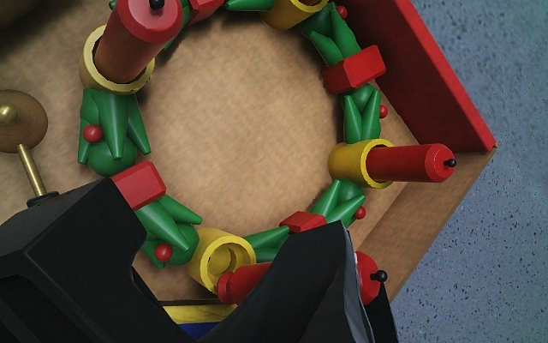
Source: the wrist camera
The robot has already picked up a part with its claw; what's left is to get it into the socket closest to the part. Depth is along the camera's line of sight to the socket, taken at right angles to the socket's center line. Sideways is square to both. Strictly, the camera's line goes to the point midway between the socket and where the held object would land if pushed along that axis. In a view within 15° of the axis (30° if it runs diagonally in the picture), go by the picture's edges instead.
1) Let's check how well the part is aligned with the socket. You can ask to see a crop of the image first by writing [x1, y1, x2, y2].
[150, 203, 290, 343]
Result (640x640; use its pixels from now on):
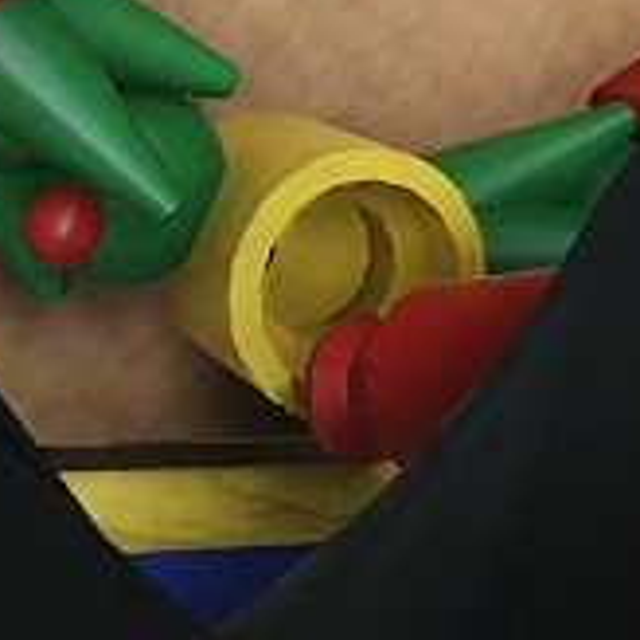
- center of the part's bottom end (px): (349, 390)
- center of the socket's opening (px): (362, 287)
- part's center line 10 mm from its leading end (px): (437, 383)
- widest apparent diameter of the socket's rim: 221 px
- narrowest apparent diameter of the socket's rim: 193 px
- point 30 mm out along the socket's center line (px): (513, 367)
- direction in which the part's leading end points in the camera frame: [-0.78, 0.22, 0.59]
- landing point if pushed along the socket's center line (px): (329, 377)
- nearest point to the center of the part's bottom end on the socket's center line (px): (383, 298)
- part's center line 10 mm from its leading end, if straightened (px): (394, 421)
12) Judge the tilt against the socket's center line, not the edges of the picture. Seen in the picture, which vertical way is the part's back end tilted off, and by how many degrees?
Up, 24.6°
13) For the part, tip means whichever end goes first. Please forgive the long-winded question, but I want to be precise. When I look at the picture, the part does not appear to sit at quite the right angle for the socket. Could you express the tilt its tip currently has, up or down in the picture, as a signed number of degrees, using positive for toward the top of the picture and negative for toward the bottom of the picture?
-24.6°
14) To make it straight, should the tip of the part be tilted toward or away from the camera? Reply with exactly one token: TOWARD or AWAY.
AWAY
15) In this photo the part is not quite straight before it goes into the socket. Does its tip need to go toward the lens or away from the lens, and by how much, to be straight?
Away from the lens, 14.6°
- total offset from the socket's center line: 8.0 mm
